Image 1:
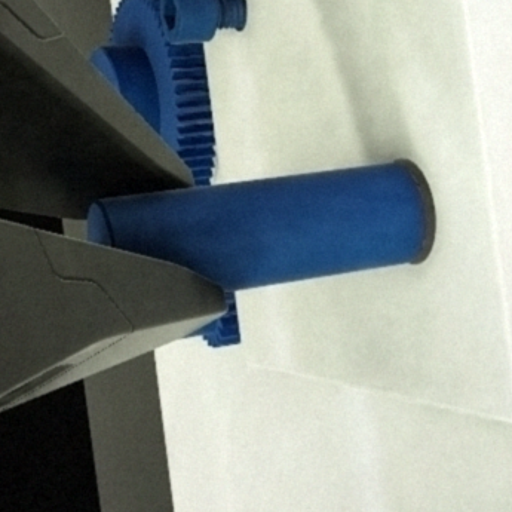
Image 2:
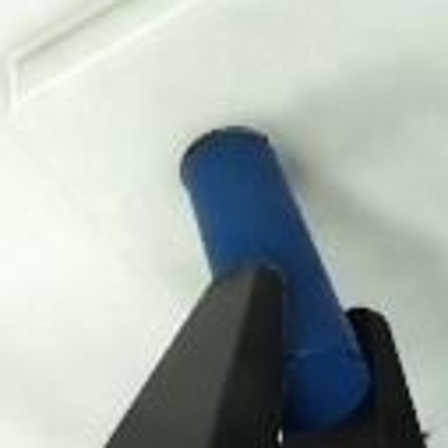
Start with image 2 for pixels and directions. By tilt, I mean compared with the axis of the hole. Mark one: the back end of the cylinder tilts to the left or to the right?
right
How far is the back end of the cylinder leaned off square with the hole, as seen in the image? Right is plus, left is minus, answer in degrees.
2°
